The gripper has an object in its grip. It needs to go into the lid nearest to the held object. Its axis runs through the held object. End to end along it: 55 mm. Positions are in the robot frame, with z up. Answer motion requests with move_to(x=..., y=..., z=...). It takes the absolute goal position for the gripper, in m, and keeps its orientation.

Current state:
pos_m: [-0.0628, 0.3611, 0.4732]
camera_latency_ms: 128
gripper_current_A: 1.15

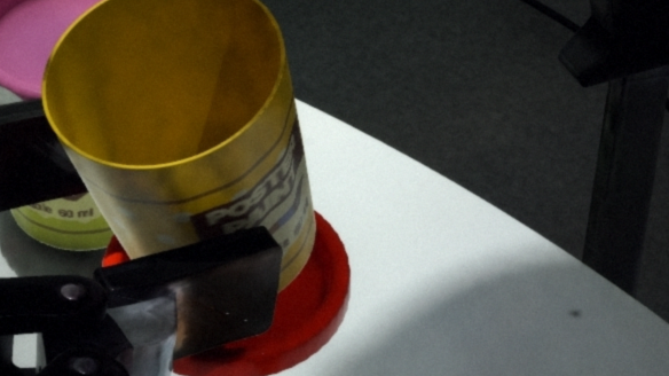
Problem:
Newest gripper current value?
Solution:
1.15 A
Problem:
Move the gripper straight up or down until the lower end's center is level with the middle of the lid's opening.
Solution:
move_to(x=-0.0628, y=0.3611, z=0.4666)
